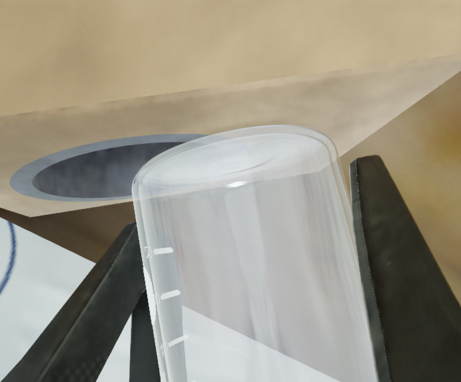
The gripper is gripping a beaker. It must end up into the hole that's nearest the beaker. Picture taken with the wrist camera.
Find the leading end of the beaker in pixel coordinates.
(229, 156)

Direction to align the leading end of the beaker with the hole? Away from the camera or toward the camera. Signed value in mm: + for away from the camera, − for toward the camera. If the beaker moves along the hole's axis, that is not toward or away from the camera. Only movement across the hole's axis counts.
6

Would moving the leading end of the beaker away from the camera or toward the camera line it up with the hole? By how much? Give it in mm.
away, 6 mm

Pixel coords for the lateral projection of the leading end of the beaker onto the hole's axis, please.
(138, 177)

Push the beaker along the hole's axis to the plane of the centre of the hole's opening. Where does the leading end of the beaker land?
(229, 154)

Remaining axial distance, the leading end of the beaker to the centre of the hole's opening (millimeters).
0 mm

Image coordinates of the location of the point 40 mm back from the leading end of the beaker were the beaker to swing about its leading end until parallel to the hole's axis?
(267, 360)

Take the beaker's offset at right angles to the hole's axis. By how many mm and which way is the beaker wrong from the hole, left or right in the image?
20 mm right

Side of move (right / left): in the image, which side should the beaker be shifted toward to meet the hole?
Left

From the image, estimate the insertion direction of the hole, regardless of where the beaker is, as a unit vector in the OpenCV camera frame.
[-0.17, -0.97, 0.18]

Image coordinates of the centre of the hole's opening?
(138, 175)
